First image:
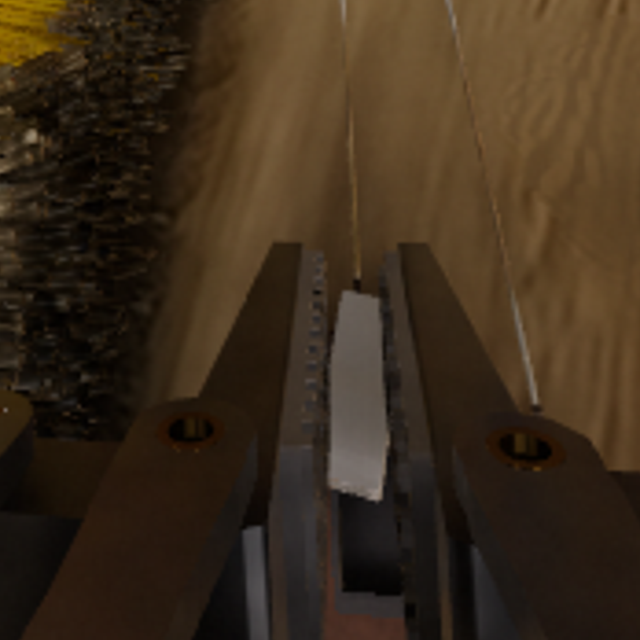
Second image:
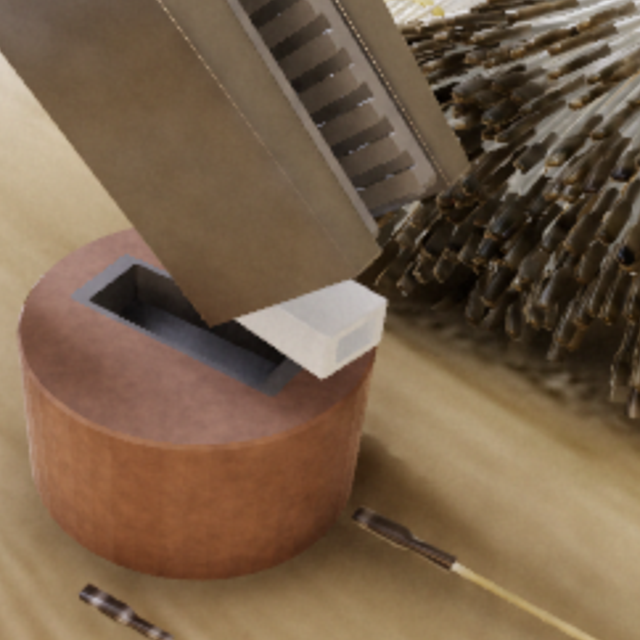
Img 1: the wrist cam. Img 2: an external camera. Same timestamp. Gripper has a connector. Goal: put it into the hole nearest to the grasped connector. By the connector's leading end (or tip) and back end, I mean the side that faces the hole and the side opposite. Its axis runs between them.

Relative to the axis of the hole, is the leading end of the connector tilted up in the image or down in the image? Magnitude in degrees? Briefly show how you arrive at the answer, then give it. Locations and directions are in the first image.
Leading end at (361, 396)
10 mm back along its center line: (359, 376)
If it were straight, that would be at (357, 376)
The difference has a component of 0.0 px up in the image
At about 7.33 px/mm, that's 0.0 / 7.33 = 0.0 mm
Its back end leans asin(0.0 / 10) = 0° that way
=> 0 degrees
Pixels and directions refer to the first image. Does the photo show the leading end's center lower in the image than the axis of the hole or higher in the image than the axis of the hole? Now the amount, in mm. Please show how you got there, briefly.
Leading end at (361, 396), hole at (372, 483)
Gap along the axis ≈ 6.6 mm
Pushed straight in, it lands at (362, 408)
Its miss has a component of 75.7 px up in the image
Scale that way ≈ 7.21 px/mm
Offset = 75.7 / 7.21 = 10.5 mm
=> 10.5 mm higher
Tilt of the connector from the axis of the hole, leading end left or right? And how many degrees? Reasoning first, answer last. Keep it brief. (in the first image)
Leading end at (361, 396)
10 mm back along its center line: (359, 376)
If it were straight, that would be at (357, 376)
The difference has a component of 1.8 px right
At about 6.88 px/mm, that's 1.8 / 6.88 = 0.3 mm
Its back end leans asin(0.3 / 10) = 2° that way, so its leading end points left
=> 2 degrees left
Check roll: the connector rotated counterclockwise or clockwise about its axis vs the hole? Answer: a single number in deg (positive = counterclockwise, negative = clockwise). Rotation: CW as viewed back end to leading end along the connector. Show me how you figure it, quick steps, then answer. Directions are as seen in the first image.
Across its leading end, its midline runs from (329, 387) to (393, 405)
Matched to the hole, that would run from (328, 394) to (393, 397)
So it's rolled about 12° clockwise
=> -12
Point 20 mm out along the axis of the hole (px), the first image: (366, 451)
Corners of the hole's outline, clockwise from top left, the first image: (333, 385), (400, 387), (416, 597), (340, 591)
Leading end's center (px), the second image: (268, 306)
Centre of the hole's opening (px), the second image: (192, 319)
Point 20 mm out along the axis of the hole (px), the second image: (196, 189)
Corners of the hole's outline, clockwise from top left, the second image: (87, 300), (135, 263), (306, 339), (259, 384)
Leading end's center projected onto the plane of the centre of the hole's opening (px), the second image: (264, 347)
